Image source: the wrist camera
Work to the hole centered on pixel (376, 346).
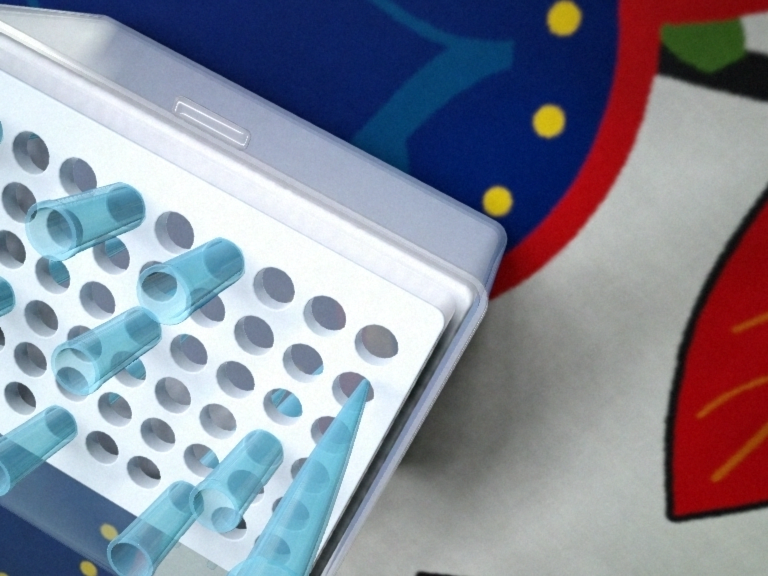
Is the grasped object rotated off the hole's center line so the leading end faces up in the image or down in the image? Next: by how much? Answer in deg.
Down, 1°

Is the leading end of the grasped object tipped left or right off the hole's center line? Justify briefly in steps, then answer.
Leading end at (366, 382)
30 mm back along its center line: (321, 477)
If it were straight, that would be at (301, 478)
The difference has a component of 19.8 px right
At about 7.0 px/mm, that's 19.8 / 7.0 = 2.8 mm
Its back end leans asin(2.8 / 30) = 5° that way, so its leading end points left
Answer: Left

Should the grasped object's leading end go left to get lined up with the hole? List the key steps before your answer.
Leading end at (366, 382), hole at (376, 346)
Gap along the axis ≈ 2.4 mm
Pushed straight in, it lands at (370, 376)
Its miss has a component of 6.5 px left
Scale that way ≈ 5.48 px/mm
Offset = 6.5 / 5.48 = 1.2 mm
Answer: No

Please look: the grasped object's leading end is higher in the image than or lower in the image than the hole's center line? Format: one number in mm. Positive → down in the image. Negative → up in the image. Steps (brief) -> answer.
Leading end at (366, 382), hole at (376, 346)
Gap along the axis ≈ 2.4 mm
Pushed straight in, it lands at (370, 376)
Its miss has a component of 31.4 px down in the image
Scale that way ≈ 5.18 px/mm
Offset = 31.4 / 5.18 = 6.1 mm
Answer: 6.1

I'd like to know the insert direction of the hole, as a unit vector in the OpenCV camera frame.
[0.27, -0.31, 0.91]

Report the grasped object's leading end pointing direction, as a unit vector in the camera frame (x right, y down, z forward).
[0.18, -0.30, 0.94]
